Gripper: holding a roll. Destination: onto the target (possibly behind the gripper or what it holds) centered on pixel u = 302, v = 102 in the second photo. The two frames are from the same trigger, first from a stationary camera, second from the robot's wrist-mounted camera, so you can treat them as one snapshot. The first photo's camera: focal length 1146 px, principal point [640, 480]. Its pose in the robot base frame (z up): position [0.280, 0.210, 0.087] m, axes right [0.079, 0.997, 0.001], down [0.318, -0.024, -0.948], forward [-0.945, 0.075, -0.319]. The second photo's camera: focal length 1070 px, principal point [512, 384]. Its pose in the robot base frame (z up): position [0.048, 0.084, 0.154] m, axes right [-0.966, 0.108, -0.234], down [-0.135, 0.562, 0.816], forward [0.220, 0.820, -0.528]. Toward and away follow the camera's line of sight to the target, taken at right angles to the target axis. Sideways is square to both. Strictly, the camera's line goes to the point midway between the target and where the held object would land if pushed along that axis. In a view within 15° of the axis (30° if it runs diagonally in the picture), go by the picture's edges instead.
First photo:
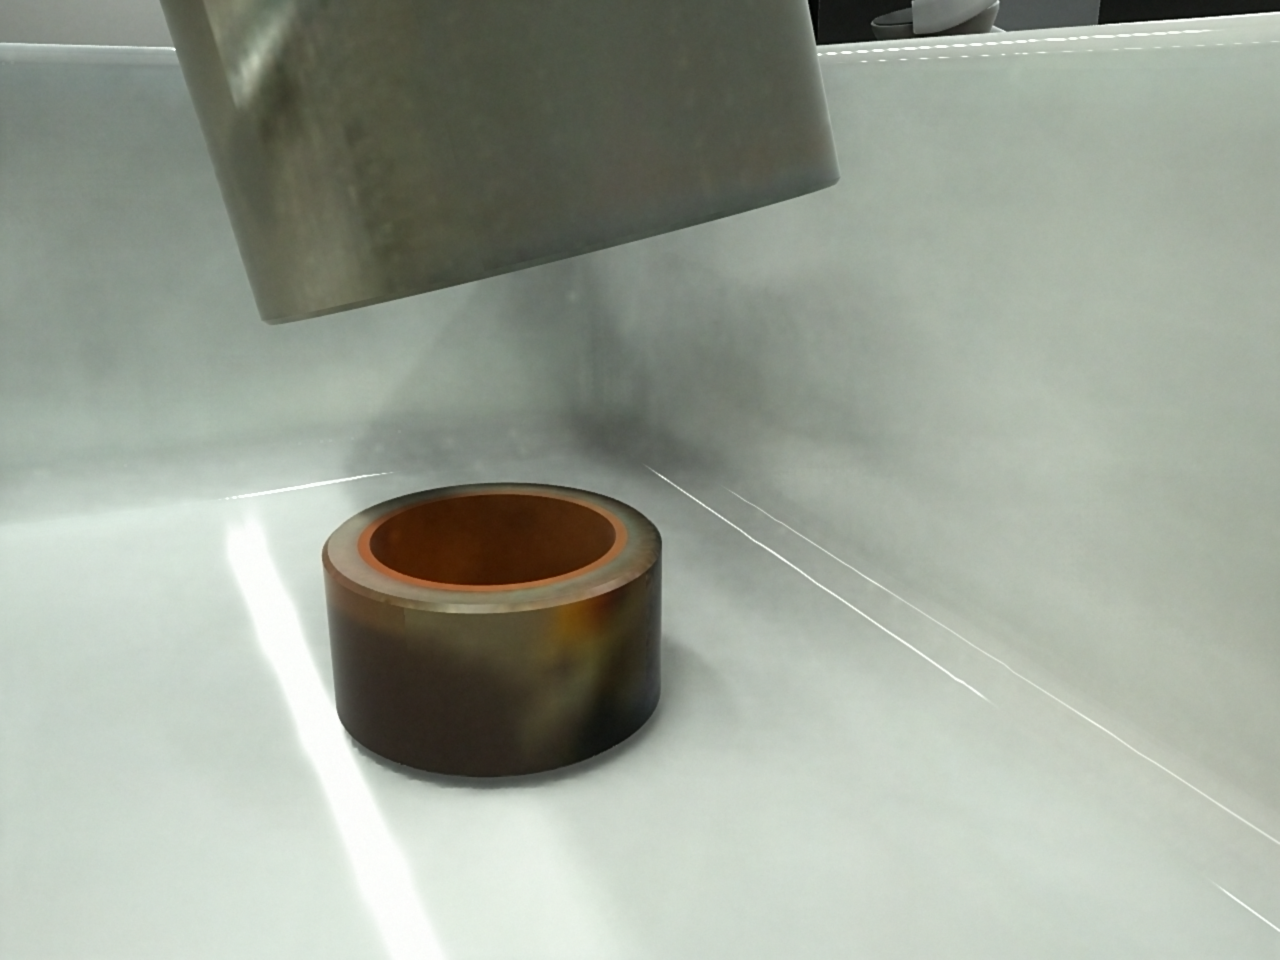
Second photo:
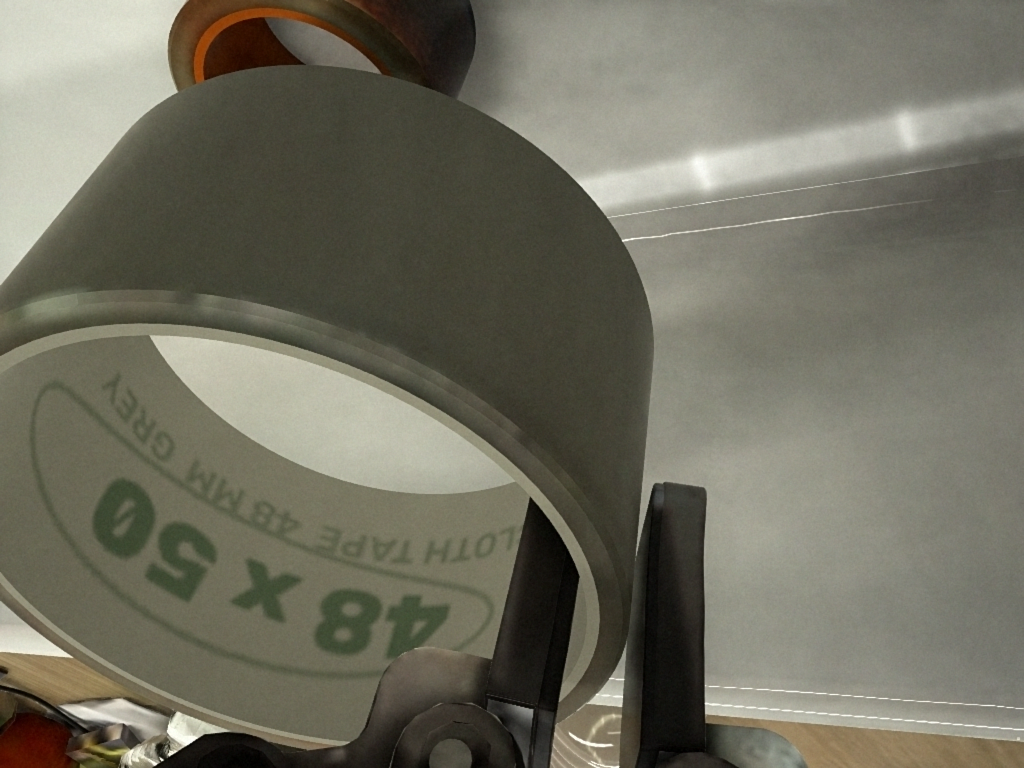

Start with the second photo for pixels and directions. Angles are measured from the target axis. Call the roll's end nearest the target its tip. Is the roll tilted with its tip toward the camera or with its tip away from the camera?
It's tilted 14° with its tip away from the camera.
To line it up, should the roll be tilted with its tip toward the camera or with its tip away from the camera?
Tilt it 14° with its tip toward the camera.
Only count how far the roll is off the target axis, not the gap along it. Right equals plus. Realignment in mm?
-24.0 mm
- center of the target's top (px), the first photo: [492, 535]
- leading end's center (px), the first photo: [556, 251]
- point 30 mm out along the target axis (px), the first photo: [483, 324]
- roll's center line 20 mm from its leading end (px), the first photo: [522, 114]
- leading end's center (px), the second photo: [370, 326]
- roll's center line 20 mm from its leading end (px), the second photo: [335, 417]
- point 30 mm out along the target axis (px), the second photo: [235, 234]
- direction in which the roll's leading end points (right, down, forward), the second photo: [0.16, -0.68, 0.72]
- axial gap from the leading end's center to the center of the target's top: 3.67 cm
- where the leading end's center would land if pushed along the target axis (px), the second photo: [435, 157]
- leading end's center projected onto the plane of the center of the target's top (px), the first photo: [561, 483]
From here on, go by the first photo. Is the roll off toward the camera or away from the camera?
away from the camera
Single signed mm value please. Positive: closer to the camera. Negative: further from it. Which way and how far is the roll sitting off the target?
-21.7
